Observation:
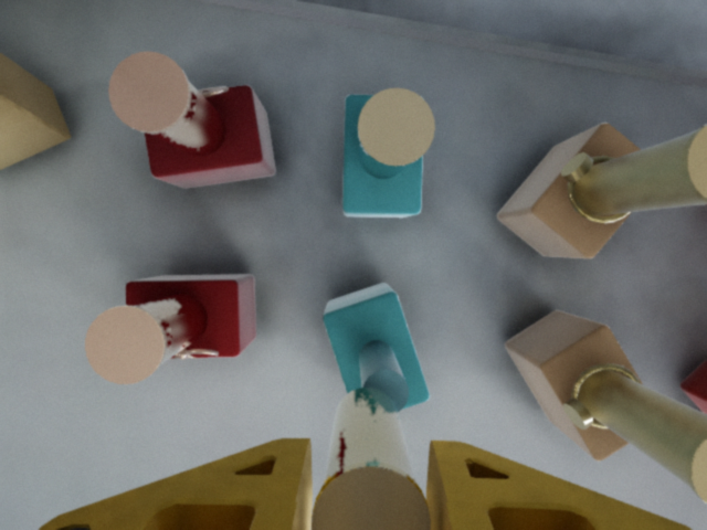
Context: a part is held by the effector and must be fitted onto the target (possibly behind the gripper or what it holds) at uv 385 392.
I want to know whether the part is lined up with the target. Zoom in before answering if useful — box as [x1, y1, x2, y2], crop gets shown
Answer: [310, 350, 450, 490]
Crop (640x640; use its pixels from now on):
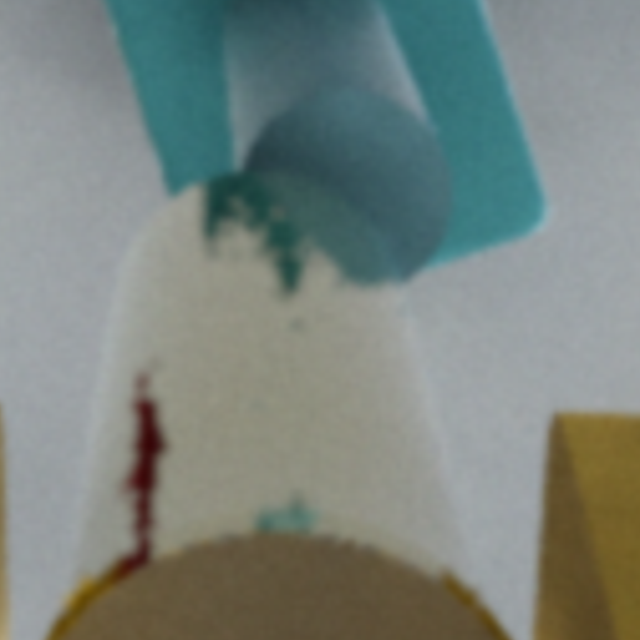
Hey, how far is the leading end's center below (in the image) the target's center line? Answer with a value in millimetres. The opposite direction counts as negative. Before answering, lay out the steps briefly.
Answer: Leading end at x=259, y=314, target at x=346, y=195
Gap along the axis ≈ 1.8 mm
Pushed straight on, it lands at x=257, y=302
Its miss has a component of 106.5 px toward the bottom of the picture
Scale that way ≈ 22.74 px/mm
Offset = 106.5 / 22.74 = 4.7 mm
Answer: +4.7
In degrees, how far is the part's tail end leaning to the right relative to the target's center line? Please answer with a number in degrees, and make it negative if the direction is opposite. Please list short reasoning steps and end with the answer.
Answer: Leading end at x=259, y=314
30 mm back along its center line: x=270, y=586
If it were straight, that would be at x=289, y=579
The difference has a component of 19.3 px to the left
At about 31.31 px/mm, that's 19.3 / 31.31 = 0.6 mm
Its tail end leans asin(0.6 / 30) = 1° that way, so its leading end points to the right
Answer: -1
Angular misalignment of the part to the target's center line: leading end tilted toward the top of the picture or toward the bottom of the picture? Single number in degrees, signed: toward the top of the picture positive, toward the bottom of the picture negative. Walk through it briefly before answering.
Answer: Leading end at x=259, y=314
30 mm back along its center line: x=270, y=586
If it were straight, that would be at x=289, y=579
The difference has a component of 7.2 px toward the bottom of the picture
At about 30.72 px/mm, that's 7.2 / 30.72 = 0.2 mm
Its tail end leans asin(0.2 / 30) = 0° that way
Answer: 0
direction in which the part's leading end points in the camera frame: [0.01, -0.04, 1.00]
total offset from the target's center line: 6.1 mm
